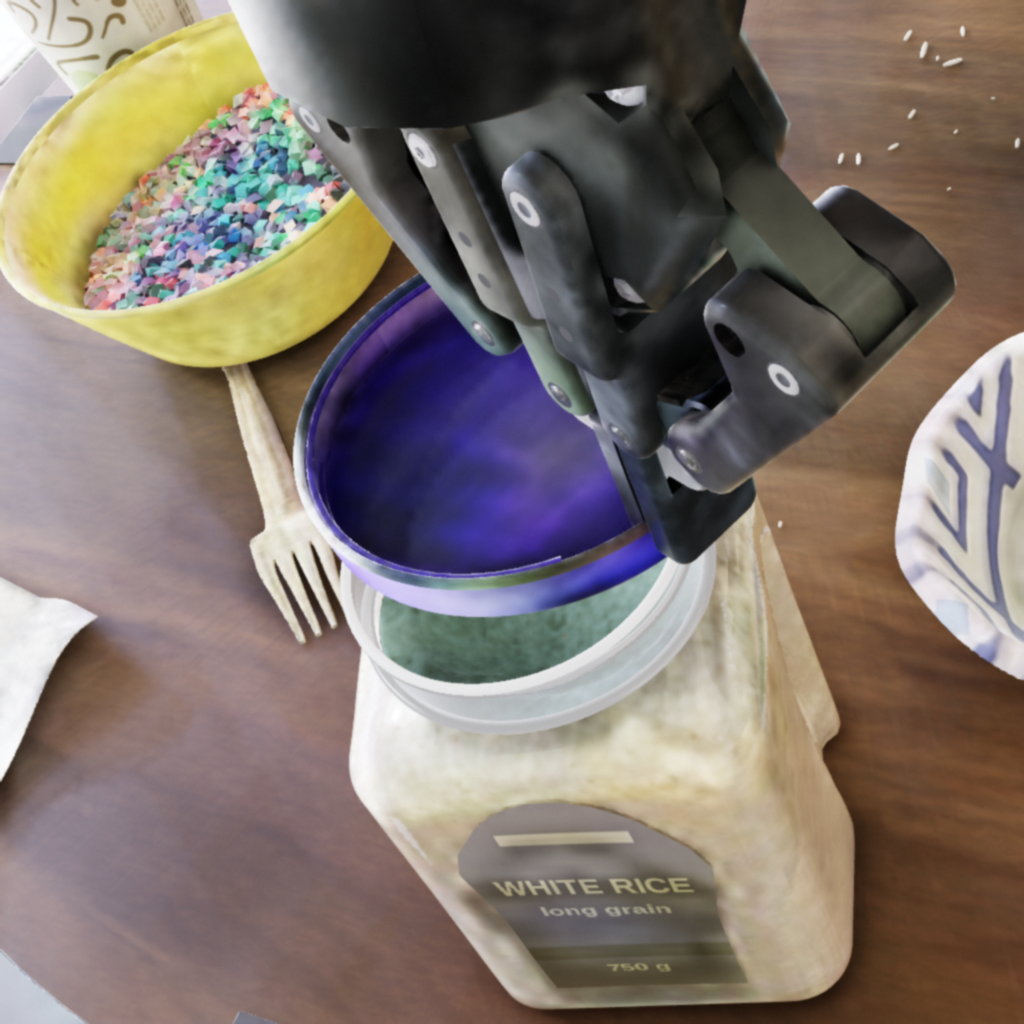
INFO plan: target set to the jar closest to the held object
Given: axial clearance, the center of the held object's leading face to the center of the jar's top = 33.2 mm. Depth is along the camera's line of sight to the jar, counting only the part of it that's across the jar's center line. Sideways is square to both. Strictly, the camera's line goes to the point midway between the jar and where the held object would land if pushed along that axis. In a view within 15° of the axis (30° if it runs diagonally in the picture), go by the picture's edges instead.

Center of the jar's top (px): (508, 535)
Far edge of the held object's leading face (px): (467, 295)
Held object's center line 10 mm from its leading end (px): (525, 397)
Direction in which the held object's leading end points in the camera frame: [0.32, 0.62, 0.72]
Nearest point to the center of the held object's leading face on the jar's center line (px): (457, 443)
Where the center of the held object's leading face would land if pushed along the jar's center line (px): (587, 522)
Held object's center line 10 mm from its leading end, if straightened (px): (525, 398)
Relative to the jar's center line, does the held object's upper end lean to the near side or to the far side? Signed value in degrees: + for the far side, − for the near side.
1
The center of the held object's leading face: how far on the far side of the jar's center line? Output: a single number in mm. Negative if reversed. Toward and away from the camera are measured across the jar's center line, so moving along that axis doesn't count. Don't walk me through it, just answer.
-7.7
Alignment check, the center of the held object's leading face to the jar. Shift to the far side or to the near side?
Far side
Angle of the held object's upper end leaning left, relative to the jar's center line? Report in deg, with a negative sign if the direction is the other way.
-1
